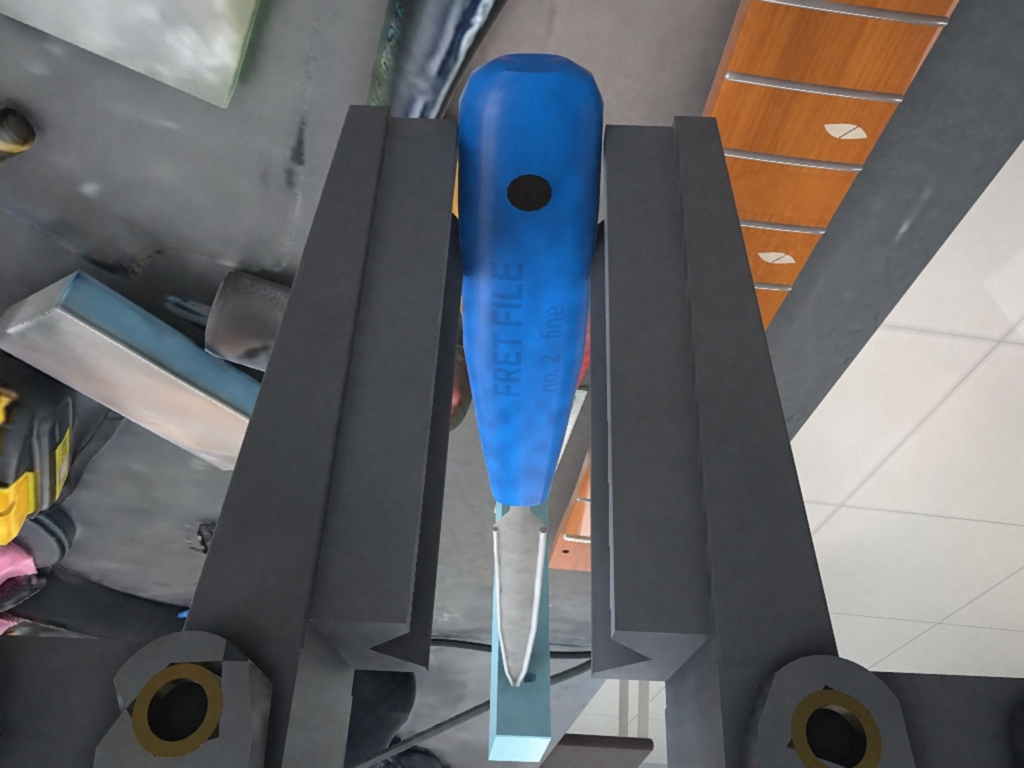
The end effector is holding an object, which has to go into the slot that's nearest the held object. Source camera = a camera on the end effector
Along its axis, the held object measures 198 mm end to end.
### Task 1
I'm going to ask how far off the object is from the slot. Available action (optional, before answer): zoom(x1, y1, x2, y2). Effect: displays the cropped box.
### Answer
zoom(470, 620, 570, 720)
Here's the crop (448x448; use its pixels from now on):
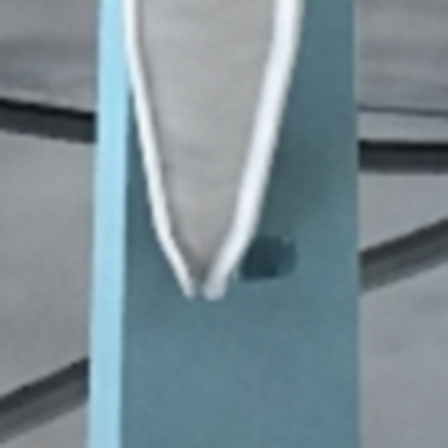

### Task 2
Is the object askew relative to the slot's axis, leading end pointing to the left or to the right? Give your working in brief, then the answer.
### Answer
Leading end at [204, 288]
30 mm back along its center line: [208, 126]
If it were straight, that would be at [254, 130]
The difference has a component of 45.1 px to the left
At about 16.99 px/mm, that's 45.1 / 16.99 = 2.7 mm
Its tail end leans asin(2.7 / 30) = 5° that way, so its leading end points to the right
Final answer: right

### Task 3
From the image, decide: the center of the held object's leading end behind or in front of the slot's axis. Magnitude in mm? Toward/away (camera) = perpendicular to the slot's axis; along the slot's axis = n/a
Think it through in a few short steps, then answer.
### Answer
Leading end at [204, 288], slot at [235, 257]
Gap along the axis ≈ 0.8 mm
Pushed straight in, it lands at [203, 292]
Its miss has a component of 43.9 px toward the viewer
Scale that way ≈ 15.17 px/mm
Offset = 43.9 / 15.17 = 2.9 mm
Final answer: 2.9 mm in front

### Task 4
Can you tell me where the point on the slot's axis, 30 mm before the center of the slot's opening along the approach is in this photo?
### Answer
[288, 97]

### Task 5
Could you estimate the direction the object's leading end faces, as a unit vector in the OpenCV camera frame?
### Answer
[0.00, 0.61, 0.79]

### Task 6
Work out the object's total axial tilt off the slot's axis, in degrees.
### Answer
5
